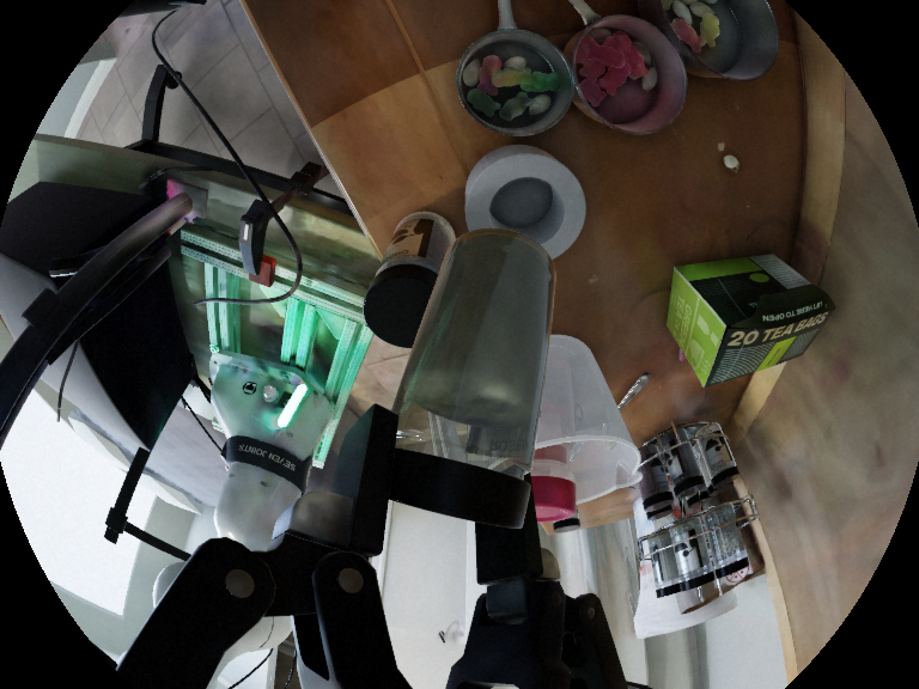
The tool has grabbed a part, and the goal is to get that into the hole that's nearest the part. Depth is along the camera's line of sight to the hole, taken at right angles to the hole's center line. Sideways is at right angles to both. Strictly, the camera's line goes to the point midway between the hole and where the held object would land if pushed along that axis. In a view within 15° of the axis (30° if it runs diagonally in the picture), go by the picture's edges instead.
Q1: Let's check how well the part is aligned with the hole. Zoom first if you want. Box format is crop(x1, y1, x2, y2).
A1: crop(280, 139, 830, 689)
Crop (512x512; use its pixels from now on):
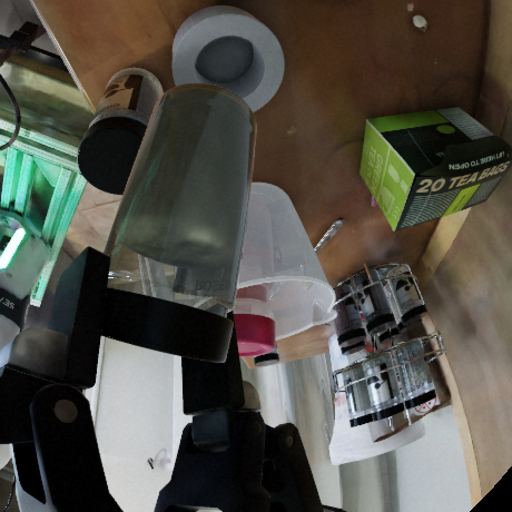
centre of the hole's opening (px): (230,69)
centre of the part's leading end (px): (204,120)
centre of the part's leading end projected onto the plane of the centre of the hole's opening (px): (194,65)
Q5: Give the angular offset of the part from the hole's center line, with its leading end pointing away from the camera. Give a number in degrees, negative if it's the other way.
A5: -12
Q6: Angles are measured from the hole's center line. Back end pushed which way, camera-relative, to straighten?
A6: Toward the camera.
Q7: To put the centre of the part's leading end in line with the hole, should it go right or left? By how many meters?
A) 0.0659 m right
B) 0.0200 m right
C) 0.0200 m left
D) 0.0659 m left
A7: B
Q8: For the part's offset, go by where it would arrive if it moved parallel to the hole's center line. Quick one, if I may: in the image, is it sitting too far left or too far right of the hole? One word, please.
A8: left
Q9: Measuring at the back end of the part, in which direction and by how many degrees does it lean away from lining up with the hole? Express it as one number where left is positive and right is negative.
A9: +18°
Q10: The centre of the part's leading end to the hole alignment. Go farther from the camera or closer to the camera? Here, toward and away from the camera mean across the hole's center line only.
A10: farther
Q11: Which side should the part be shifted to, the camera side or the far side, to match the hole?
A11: The far side, 9.5 mm.
